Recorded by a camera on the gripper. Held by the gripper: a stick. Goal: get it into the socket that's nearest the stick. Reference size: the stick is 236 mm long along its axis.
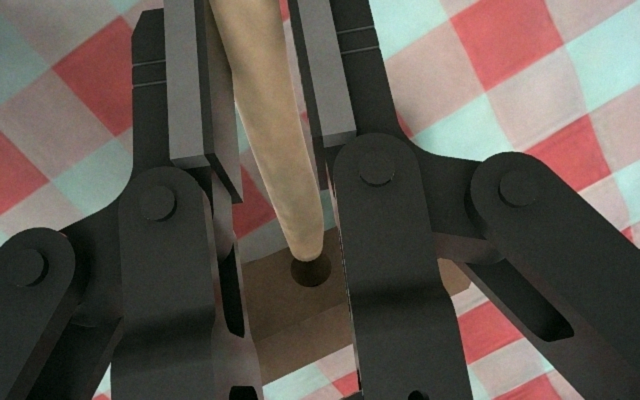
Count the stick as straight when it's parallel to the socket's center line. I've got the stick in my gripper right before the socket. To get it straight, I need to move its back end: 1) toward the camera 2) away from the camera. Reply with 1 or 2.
2

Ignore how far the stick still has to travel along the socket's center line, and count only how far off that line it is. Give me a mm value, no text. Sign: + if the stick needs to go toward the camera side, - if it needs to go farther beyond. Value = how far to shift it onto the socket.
6.1
